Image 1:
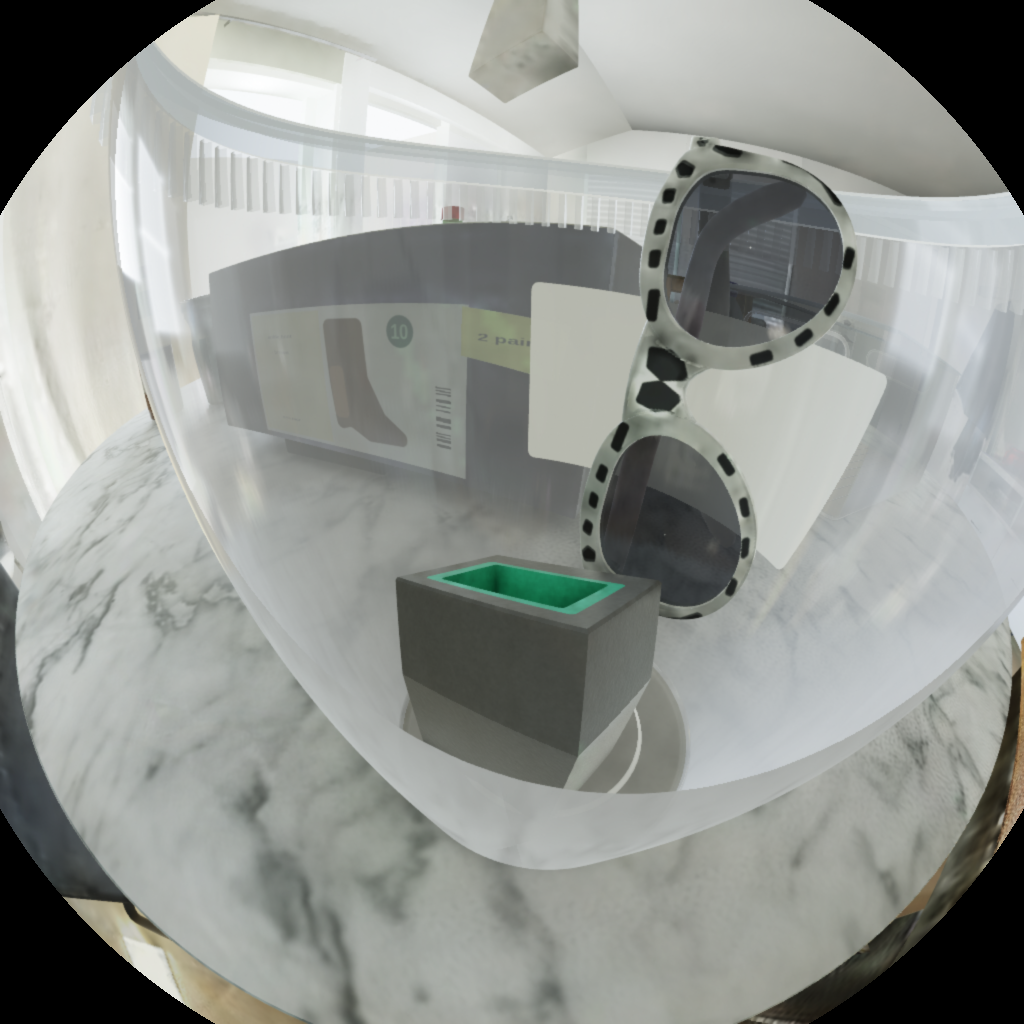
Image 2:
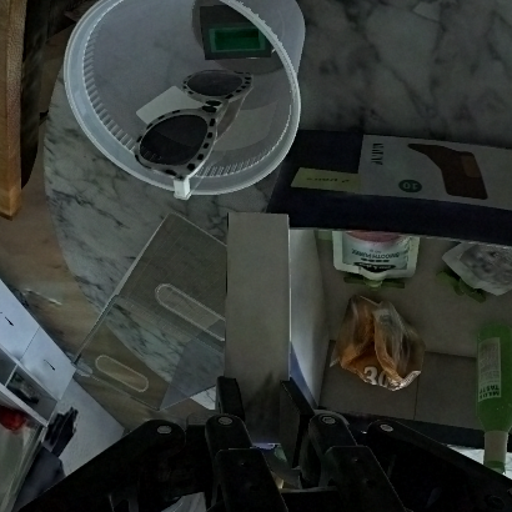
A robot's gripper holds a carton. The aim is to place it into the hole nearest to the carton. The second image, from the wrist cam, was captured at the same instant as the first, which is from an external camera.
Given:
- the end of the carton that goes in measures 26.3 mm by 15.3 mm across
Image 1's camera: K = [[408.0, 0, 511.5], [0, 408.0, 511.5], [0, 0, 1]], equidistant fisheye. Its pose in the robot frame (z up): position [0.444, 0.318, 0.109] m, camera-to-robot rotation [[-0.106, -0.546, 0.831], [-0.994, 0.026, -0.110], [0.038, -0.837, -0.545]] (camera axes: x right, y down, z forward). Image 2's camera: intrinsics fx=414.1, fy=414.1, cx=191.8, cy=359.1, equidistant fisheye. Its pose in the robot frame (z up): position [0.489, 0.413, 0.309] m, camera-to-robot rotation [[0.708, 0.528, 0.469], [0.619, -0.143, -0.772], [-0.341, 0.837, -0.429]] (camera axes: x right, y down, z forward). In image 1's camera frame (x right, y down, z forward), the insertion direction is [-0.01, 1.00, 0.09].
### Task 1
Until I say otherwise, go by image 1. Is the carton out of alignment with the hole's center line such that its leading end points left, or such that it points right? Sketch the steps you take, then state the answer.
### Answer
Leading end at x=521, y=70
10 mm back along its center line: x=524, y=54
If it were straight, that would be at x=521, y=53
The difference has a component of 2.9 px right
At about 3.64 px/mm, that's 2.9 / 3.64 = 0.8 mm
Its tail end leans asin(0.8 / 10) = 5° that way, so its leading end points left
Answer: Left
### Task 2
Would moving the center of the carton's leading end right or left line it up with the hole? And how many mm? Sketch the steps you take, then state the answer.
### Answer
Leading end at x=521, y=70, hole at x=523, y=582
Gap along the axis ≈ 129.5 mm
Pushed straight in, it lands at x=521, y=583
Its miss has a component of 1.9 px left
Scale that way ≈ 5.46 px/mm
Offset = 1.9 / 5.46 = 0.3 mm
Answer: Right, 0.3 mm
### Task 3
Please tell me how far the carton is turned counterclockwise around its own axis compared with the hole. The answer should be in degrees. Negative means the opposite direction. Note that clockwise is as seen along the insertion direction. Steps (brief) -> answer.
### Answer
Across its leading end, its midline runs from x=502, y=53 to x=540, y=85
Matched to the hole, that would run from x=503, y=53 to x=538, y=86
So it's rolled about 3° clockwise
Answer: -3
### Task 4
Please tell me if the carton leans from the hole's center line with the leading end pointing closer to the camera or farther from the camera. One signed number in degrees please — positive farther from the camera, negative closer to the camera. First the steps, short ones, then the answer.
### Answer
Leading end at x=521, y=70
10 mm back along its center line: x=524, y=54
If it were straight, that would be at x=521, y=53
The difference has a component of 0.4 px farther from the camera
At about 2.5 px/mm, that's 0.4 / 2.5 = 0.2 mm
Its tail end leans asin(0.2 / 10) = 1° that way, so its leading end points closer to the camera
Answer: -1
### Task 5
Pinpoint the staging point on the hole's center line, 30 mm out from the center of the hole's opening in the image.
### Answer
x=524, y=417
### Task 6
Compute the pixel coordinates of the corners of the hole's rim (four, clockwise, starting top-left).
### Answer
x=440, y=578, x=495, y=564, x=609, y=584, x=563, y=608
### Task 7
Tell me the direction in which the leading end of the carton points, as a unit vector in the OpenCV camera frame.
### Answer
[-0.09, 0.99, 0.08]
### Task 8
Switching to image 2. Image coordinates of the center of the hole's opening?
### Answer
x=237, y=39
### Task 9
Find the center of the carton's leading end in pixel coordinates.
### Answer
x=256, y=219
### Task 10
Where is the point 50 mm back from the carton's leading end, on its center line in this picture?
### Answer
x=257, y=330
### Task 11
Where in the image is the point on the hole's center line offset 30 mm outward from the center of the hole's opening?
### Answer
x=241, y=69
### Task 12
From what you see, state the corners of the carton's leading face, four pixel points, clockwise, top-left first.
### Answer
x=227, y=211, x=288, y=213, x=283, y=227, x=227, y=225
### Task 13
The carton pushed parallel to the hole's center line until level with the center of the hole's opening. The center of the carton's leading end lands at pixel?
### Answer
x=237, y=38
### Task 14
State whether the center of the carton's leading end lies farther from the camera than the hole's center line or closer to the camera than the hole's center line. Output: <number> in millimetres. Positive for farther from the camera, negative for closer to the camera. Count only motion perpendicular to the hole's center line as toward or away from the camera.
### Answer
-0.6
